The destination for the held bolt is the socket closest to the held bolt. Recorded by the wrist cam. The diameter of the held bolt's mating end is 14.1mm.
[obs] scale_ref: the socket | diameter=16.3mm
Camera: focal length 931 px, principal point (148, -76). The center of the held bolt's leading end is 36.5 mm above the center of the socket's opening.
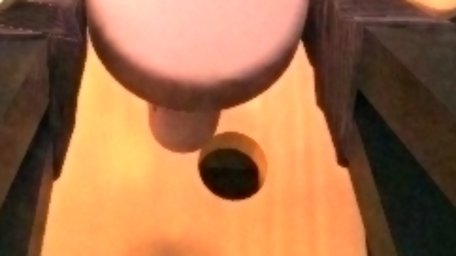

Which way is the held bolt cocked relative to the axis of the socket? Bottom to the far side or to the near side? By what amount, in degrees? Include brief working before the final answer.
Bottom at (182, 120)
30 mm back along its center line: (189, 55)
If it were straight, that would be at (191, 57)
The difference has a component of 1.9 px to the far side
At about 5.33 px/mm, that's 1.9 / 5.33 = 0.4 mm
Its rear end leans asin(0.4 / 30) = 1° that way, so its bottom points to the near side
Answer: near side, 1 deg
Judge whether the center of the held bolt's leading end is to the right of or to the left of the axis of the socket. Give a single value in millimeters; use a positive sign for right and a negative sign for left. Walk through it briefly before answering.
Bottom at (182, 120), socket at (233, 165)
Gap along the axis ≈ 36.5 mm
Pushed straight in, it lands at (175, 177)
Its miss has a component of 54.0 px left
Scale that way ≈ 4.33 px/mm
Offset = 54.0 / 4.33 = 12.5 mm
Answer: -12.5
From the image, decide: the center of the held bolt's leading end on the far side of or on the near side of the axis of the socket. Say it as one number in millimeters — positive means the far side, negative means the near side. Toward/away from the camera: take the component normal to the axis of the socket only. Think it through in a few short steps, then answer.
Bottom at (182, 120), socket at (233, 165)
Gap along the axis ≈ 36.5 mm
Pushed straight in, it lands at (175, 177)
Its miss has a component of 25.7 px to the near side
Scale that way ≈ 4.2 px/mm
Offset = 25.7 / 4.2 = 6.1 mm
Answer: -6.1
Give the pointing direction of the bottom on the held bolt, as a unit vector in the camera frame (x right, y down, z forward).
[-0.01, 0.55, 0.83]
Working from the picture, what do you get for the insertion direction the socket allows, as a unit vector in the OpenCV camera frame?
[-0.02, 0.54, 0.84]
